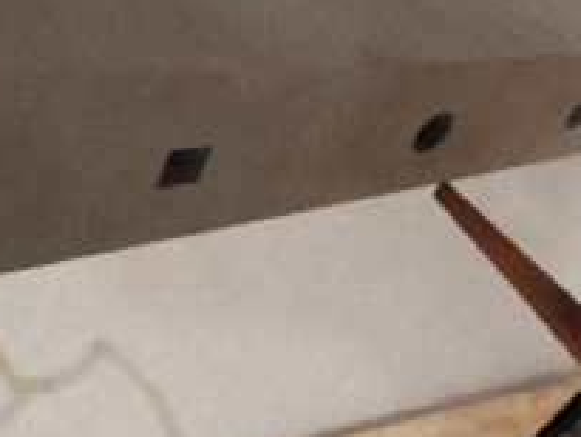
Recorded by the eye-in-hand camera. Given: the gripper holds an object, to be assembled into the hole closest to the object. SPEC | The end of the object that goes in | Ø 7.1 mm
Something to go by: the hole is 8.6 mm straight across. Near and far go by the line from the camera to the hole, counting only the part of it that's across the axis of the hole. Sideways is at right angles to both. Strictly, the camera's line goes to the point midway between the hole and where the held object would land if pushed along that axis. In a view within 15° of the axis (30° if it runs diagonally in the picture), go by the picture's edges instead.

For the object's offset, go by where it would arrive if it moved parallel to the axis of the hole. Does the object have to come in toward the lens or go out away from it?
in

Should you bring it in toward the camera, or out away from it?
In toward the camera

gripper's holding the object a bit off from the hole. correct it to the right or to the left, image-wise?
to the right

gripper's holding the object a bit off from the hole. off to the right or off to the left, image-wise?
to the left

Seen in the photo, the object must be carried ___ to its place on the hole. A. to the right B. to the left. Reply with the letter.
A

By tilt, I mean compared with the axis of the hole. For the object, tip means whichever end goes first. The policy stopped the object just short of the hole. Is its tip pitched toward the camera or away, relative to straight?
Its tip is pitched toward the camera.

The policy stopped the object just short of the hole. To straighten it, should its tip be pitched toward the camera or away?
Its tip should be pitched away from the camera.
